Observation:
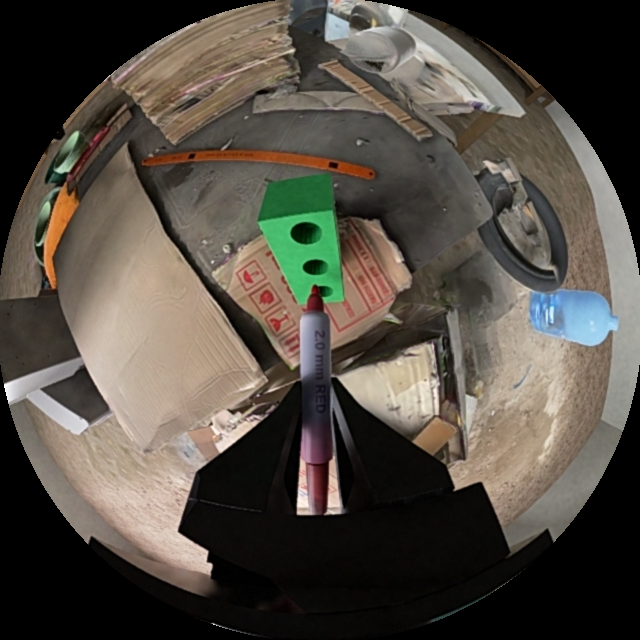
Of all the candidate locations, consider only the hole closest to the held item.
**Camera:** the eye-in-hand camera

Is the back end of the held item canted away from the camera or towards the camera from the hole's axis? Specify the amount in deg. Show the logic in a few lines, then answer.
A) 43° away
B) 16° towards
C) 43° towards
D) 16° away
If it were straight, the held item would be seen about 57° from end-on
It's seen about 73° from end-on
Its back end leans 73 - 57 = 16° away from the camera, so its leading end points towards the camera
=> D
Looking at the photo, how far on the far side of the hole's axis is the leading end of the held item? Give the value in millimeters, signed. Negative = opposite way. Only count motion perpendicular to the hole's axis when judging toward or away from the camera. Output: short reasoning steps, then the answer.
Leading end at x=315, y=284, hole at x=315, y=267
Gap along the axis ≈ 10.0 mm
Pushed straight in, it lands at x=315, y=269
Its miss has a component of 2.0 px away from the camera
Scale that way ≈ 1.04 px/mm
Offset = 2.0 / 1.04 = 1.9 mm
=> 1.9
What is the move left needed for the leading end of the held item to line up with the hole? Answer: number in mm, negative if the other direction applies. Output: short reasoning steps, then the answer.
Leading end at x=315, y=284, hole at x=315, y=267
Gap along the axis ≈ 10.0 mm
Pushed straight in, it lands at x=315, y=269
Its miss has a component of 0.6 px left
Scale that way ≈ 1.76 px/mm
Offset = 0.6 / 1.76 = 0.3 mm
=> -0.3
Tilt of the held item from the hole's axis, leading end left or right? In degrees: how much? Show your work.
Leading end at x=315, y=284
50 mm back along its center line: x=316, y=376
If it were straight, that would be at x=314, y=376
The difference has a component of 1.2 px right
At about 2.02 px/mm, that's 1.2 / 2.02 = 0.6 mm
Its back end leans asin(0.6 / 50) = 1° that way, so its leading end points left
=> left, 1°
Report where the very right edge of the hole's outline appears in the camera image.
x=329, y=267
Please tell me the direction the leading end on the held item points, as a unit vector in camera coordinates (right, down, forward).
[-0.01, -0.99, 0.14]
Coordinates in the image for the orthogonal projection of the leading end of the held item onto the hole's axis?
x=315, y=282
